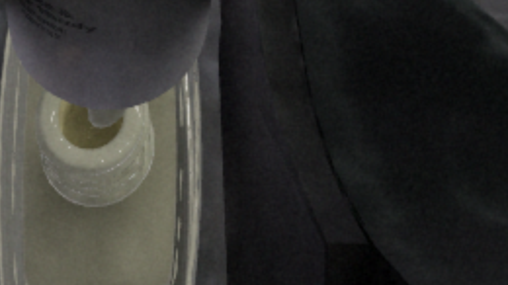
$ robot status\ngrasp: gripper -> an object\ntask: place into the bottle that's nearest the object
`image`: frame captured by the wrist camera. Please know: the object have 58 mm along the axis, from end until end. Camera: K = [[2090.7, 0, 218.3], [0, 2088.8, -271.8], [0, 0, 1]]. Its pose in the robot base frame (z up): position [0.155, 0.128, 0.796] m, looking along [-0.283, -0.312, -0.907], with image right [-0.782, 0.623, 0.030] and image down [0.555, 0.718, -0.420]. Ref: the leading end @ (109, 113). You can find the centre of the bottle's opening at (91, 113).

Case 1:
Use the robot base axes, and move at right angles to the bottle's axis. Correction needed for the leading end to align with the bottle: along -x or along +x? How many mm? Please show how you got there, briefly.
Move right ≈ -2.2 mm, along [-0.78, 0.62, 0.00]
Move toward the bottom of the picture ≈ -5.1 mm, along [0.62, 0.78, 0.00]
x: -2.2 × -0.78 + -5.1 × 0.62 = -1.4 mm
=> 1.4 mm -x

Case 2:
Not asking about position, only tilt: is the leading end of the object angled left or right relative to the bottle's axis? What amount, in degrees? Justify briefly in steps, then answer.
Leading end at (109, 113)
20 mm back along its center line: (108, 42)
If it were straight, that would be at (105, 50)
The difference has a component of 3.5 px right
At about 12.49 px/mm, that's 3.5 / 12.49 = 0.3 mm
Its back end leans asin(0.3 / 20) = 1° that way, so its leading end points left
=> 1 degree left

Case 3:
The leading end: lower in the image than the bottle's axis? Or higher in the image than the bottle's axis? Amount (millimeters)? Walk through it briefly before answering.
Leading end at (109, 113), bottle at (91, 113)
Gap along the axis ≈ 20.0 mm
Pushed straight in, it lands at (112, 165)
Its miss has a component of 51.4 px toward the bottom of the picture
Scale that way ≈ 10.1 px/mm
Offset = 51.4 / 10.1 = 5.1 mm
=> 5.1 mm lower

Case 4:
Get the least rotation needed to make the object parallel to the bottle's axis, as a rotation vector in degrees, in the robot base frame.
[-1, 2, 0]

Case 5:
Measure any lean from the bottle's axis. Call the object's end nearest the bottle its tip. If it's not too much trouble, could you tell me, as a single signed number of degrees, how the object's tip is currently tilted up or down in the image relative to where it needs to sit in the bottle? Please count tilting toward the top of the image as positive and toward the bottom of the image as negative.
-2°

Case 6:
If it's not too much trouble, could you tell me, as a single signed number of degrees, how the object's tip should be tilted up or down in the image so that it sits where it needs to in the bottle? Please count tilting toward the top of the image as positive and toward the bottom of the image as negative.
+2°

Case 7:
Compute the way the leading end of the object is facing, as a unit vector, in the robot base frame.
[0.03, 0.02, -1.00]

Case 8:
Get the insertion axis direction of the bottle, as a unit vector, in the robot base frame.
[0.00, 0.00, -1.00]

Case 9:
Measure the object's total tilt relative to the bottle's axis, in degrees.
2
